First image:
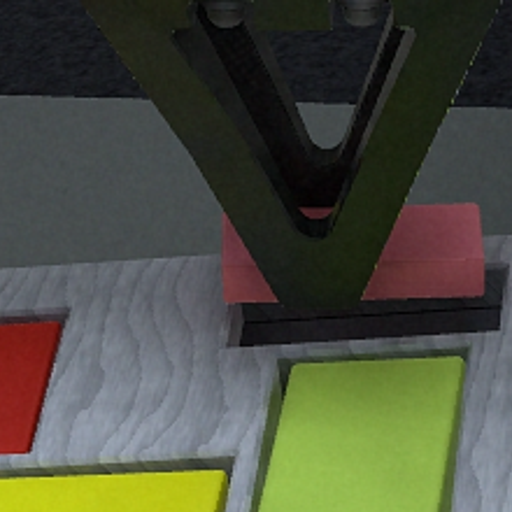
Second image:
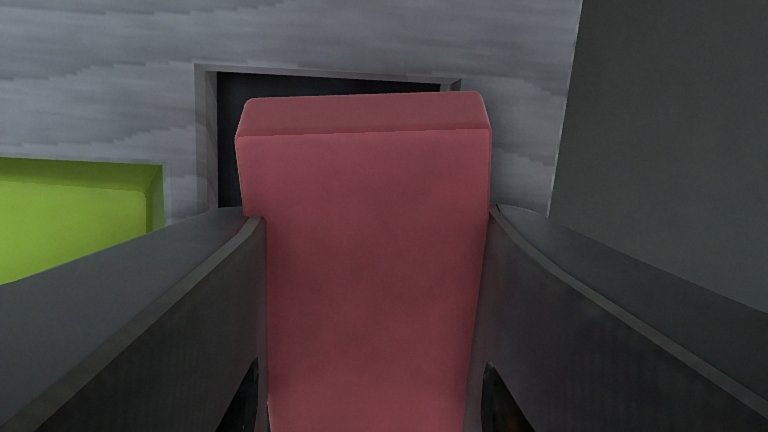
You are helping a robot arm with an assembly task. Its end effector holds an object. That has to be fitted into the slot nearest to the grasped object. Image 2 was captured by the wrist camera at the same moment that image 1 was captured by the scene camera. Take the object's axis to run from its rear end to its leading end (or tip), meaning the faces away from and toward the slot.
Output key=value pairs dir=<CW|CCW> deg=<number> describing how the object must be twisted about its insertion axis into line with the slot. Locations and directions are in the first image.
dir=CW deg=5.6
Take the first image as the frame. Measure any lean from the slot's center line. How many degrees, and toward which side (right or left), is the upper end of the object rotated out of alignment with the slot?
5.7° to the right
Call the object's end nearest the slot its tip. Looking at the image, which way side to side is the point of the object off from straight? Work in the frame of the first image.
Left
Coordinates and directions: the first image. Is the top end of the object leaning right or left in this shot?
Right.
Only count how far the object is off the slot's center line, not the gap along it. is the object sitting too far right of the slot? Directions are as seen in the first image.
no
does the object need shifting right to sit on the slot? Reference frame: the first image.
yes
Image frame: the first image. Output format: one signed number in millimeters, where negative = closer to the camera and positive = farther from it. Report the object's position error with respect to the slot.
5.2
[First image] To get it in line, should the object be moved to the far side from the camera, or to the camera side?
To the camera side, 5.2 mm.
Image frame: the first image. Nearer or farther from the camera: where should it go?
nearer
